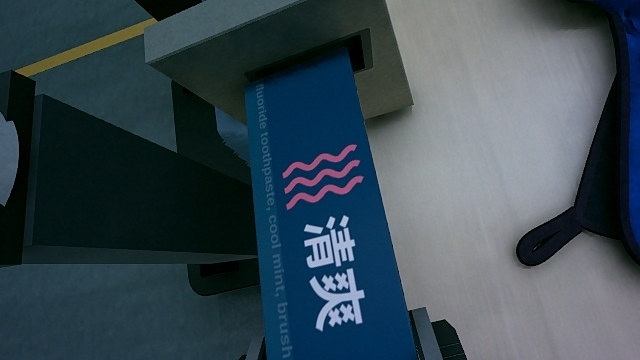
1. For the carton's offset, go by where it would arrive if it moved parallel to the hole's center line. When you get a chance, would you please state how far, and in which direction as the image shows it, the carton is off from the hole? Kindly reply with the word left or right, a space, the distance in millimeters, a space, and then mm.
left 6 mm

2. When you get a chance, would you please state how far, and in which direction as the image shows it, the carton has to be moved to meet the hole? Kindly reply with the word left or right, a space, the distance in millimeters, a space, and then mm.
right 6 mm

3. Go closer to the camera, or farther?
Closer.

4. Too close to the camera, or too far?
Too far.

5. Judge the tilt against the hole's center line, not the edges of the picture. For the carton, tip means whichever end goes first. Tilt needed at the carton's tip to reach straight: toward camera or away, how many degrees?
Toward, 10°
